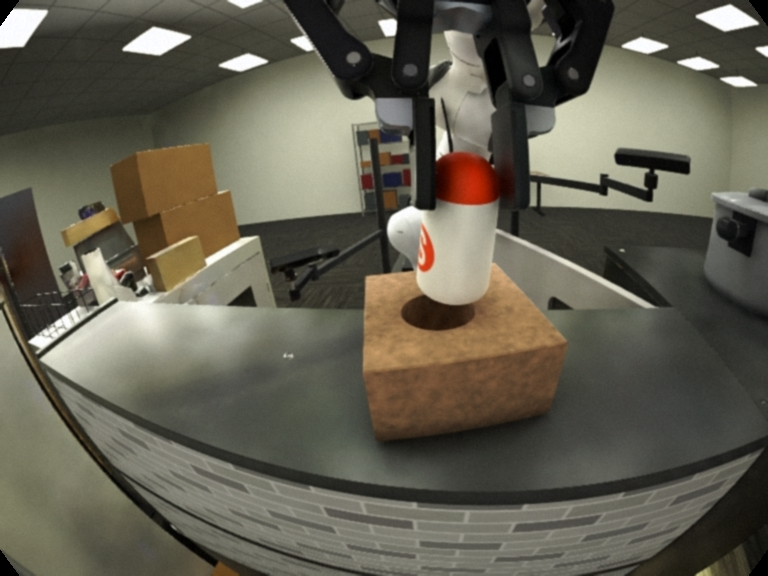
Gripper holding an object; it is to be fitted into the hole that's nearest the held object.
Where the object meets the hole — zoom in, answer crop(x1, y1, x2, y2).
crop(320, 110, 580, 370)
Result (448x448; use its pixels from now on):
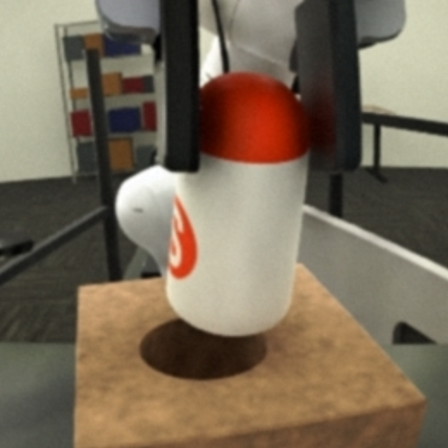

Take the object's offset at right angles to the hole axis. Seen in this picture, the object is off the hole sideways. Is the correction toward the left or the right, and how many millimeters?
Toward the left, 6.7 mm

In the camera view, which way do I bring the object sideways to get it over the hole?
To the left

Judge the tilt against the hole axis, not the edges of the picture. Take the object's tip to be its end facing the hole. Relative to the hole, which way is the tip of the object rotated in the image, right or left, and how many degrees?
Left, 6 degrees

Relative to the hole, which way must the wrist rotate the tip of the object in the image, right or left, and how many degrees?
Right, 6 degrees

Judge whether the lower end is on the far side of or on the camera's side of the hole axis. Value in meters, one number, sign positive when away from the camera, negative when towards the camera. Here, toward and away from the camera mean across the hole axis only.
+0.0082

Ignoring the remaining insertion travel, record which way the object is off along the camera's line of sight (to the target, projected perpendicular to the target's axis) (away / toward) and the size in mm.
Away, 8.2 mm

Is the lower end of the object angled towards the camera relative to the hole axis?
no

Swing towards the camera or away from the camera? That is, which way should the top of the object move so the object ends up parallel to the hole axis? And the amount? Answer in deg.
away, 14°

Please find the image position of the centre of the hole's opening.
(203, 344)

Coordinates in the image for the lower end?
(227, 298)

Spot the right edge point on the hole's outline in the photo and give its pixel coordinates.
(268, 343)

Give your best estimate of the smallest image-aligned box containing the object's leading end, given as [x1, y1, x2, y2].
[168, 263, 287, 339]

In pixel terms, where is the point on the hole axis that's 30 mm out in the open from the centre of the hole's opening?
(200, 236)

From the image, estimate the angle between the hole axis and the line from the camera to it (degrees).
61°

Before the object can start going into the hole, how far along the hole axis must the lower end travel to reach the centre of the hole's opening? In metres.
0.0094 m

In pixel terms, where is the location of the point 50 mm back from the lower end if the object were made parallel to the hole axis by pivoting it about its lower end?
(221, 109)

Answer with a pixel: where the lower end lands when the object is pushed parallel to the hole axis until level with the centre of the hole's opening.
(228, 329)
